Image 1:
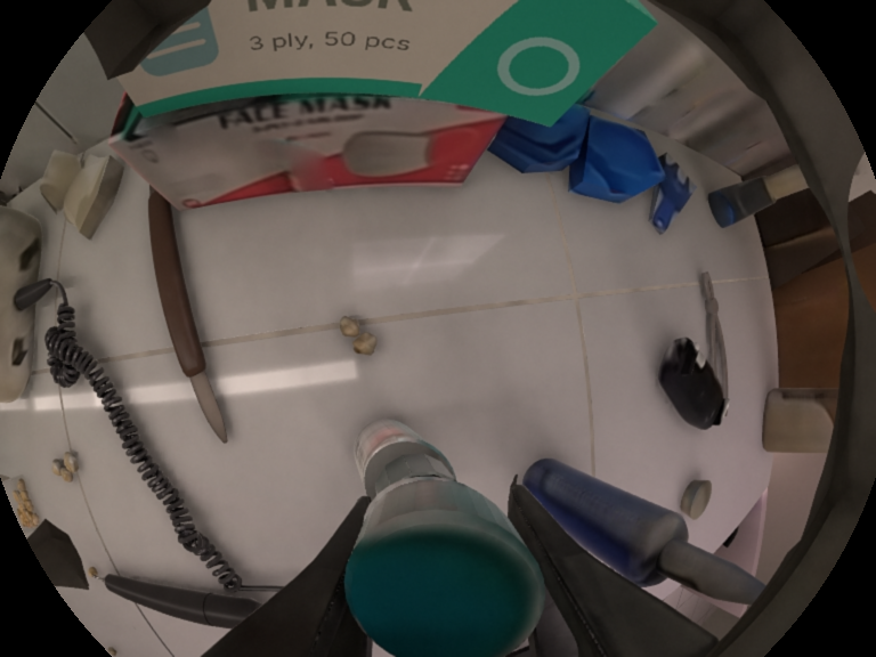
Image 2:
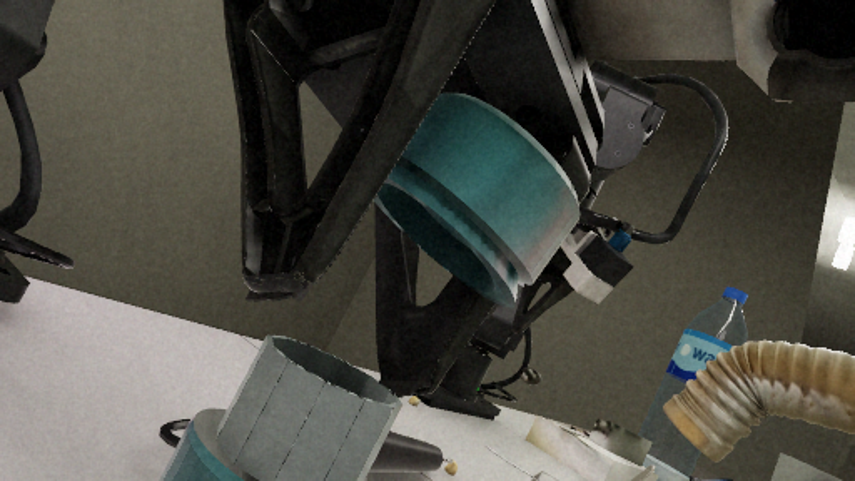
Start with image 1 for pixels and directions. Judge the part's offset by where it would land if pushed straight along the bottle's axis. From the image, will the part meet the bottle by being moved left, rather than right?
No
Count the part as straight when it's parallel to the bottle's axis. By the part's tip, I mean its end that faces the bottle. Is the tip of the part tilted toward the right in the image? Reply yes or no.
yes
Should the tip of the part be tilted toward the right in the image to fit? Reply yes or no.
no
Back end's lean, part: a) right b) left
b
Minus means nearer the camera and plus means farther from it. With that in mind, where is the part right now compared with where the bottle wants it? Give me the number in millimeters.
-5.6 mm
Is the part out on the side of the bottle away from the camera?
No
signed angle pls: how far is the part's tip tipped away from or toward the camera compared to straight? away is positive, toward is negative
+11.0°
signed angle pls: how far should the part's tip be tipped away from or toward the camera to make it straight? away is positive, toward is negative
-11.0°
